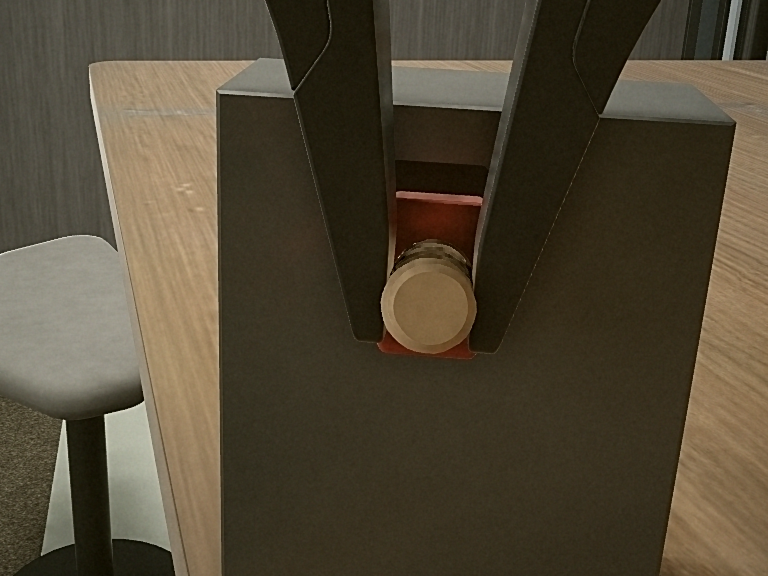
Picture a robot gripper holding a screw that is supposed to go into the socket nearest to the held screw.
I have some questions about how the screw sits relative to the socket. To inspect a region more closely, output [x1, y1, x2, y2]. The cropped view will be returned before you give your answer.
[180, 100, 610, 530]
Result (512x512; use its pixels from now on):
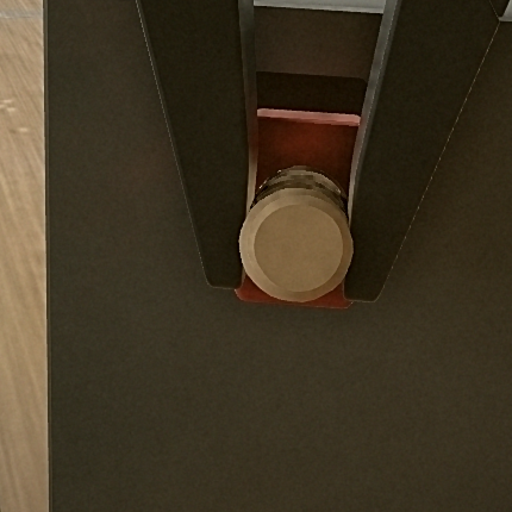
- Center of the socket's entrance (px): (299, 170)
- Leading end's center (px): (302, 199)
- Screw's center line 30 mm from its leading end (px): (296, 241)
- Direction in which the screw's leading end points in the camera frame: [0.07, -0.18, 0.98]
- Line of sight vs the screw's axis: 9 degrees
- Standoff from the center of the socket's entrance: 4.5 mm
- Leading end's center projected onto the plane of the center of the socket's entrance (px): (303, 188)
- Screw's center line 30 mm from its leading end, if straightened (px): (292, 287)

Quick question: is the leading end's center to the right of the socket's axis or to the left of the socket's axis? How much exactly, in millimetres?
Right, 0.8 mm

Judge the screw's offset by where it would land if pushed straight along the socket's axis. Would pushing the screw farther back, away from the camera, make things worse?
Yes

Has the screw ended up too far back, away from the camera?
Yes

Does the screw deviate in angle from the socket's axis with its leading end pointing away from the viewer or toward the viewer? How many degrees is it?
Away, 10 degrees

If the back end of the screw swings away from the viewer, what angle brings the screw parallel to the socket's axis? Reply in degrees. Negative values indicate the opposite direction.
10
